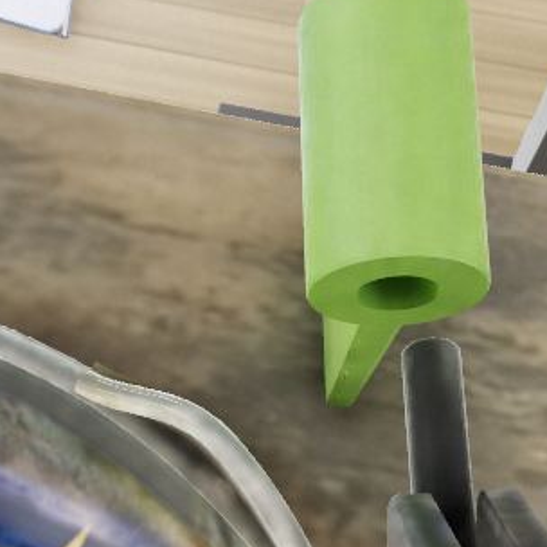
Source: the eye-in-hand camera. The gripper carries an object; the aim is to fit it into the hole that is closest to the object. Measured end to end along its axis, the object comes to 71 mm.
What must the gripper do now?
Move the object 0.0050 m left and 0.0026 m toward the camera. Then guide it straight in.
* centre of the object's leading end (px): (429, 345)
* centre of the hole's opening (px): (397, 293)
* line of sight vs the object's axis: 69.1°
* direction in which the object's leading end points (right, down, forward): [-0.04, -0.97, 0.26]
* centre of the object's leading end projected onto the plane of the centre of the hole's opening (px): (427, 297)
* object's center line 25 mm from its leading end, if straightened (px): (438, 488)
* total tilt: 1.9°
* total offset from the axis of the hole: 0.0056 m
